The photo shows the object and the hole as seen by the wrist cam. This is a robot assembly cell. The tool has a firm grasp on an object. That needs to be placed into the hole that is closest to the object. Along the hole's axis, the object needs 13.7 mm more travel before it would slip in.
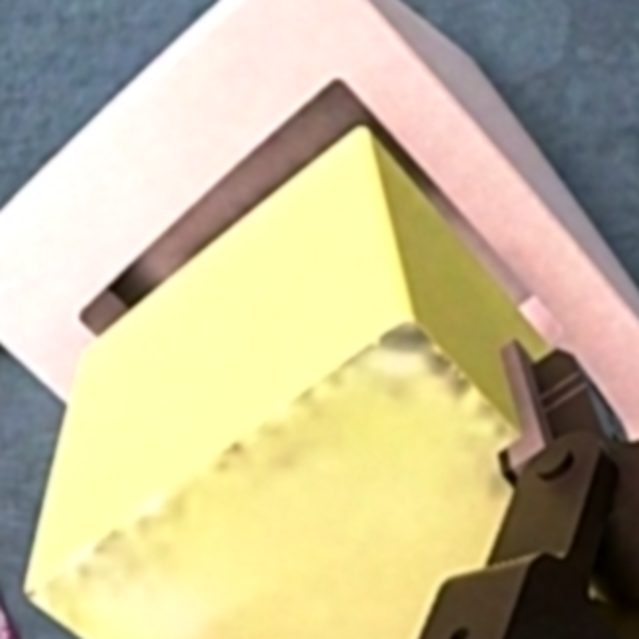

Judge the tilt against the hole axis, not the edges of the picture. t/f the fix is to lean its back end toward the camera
true

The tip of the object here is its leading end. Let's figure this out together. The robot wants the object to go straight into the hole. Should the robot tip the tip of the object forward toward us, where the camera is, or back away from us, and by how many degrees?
Back away from us, 7 degrees.

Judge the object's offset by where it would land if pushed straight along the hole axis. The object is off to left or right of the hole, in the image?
Right

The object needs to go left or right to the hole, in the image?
Left

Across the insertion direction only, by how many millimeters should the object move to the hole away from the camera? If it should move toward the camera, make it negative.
-3.4 mm

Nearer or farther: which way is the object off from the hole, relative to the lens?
Farther

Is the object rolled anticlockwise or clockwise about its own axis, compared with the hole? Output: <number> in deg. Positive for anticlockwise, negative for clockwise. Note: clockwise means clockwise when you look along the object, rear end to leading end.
-2

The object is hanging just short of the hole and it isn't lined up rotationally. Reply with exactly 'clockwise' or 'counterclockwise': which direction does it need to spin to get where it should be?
counterclockwise
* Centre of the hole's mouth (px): [322, 323]
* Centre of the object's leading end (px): [333, 365]
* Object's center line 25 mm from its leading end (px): [341, 438]
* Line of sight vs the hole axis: 22°
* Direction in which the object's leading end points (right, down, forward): [-0.09, -0.52, 0.85]
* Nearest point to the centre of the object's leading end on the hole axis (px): [325, 349]
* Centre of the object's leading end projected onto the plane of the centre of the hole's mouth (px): [330, 337]
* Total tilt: 7°
